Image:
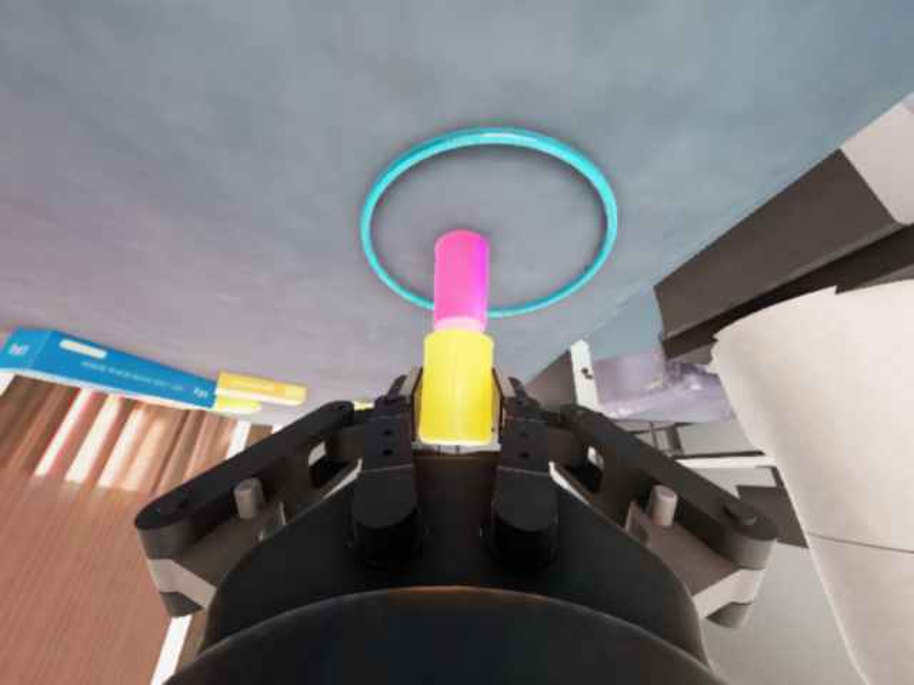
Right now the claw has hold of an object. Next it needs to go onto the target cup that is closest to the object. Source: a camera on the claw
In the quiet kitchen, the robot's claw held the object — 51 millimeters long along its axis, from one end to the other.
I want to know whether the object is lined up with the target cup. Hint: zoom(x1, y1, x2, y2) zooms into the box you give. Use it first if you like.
zoom(350, 300, 520, 470)
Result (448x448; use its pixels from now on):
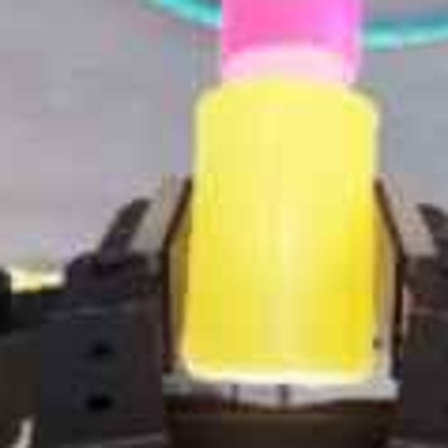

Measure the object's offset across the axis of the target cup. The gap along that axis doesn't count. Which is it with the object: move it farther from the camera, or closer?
Move it closer to the camera, 4.7 mm.

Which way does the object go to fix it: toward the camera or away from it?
Toward the camera, 4.7 mm.

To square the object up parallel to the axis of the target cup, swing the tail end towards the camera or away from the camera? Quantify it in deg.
Towards, 1°

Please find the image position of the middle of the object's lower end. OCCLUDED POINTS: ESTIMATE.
(286, 115)

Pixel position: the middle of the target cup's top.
(288, 79)

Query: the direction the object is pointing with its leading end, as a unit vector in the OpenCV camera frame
[0.04, -0.92, 0.39]

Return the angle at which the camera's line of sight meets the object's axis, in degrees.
67°

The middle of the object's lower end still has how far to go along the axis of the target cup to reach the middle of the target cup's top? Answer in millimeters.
6.1 mm

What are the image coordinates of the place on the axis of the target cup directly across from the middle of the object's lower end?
(287, 106)

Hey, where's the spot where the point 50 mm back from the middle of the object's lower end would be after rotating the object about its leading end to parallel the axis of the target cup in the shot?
(277, 369)
